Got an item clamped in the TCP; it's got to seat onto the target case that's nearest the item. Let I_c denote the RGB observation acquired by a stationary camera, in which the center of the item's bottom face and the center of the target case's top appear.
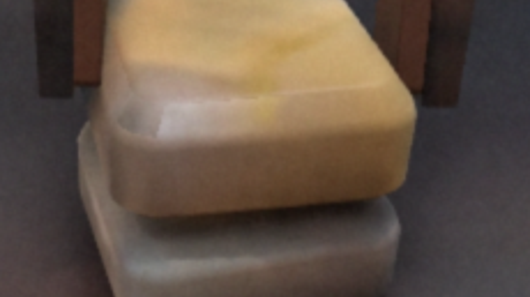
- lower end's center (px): (231, 130)
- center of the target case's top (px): (231, 151)
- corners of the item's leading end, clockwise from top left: (74, 73), (324, 52), (417, 198), (116, 228)
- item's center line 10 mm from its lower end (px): (237, 57)
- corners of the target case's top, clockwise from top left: (86, 100), (305, 71), (397, 208), (142, 248)
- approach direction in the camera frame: [0.02, 0.79, 0.62]
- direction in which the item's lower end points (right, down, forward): [0.01, 0.81, 0.58]
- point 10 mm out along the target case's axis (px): (236, 81)
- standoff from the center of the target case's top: 3.4 mm
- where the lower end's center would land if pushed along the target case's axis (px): (230, 153)
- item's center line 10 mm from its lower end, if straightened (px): (236, 59)
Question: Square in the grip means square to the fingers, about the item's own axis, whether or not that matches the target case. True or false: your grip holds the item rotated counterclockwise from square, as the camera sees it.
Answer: True
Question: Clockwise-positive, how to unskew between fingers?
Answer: +12°
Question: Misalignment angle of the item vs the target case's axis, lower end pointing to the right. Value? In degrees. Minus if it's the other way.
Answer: 0
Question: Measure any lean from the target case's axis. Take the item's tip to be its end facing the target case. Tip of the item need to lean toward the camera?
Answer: No
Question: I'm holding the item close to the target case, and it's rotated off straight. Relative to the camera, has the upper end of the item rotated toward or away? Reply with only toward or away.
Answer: away
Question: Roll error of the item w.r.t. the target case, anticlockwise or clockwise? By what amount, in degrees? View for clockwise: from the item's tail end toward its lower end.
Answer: 4 deg clockwise
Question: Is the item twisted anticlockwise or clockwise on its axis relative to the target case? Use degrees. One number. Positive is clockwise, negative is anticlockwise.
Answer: 4
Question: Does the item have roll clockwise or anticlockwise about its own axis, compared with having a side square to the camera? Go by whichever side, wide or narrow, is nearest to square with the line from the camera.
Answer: anticlockwise
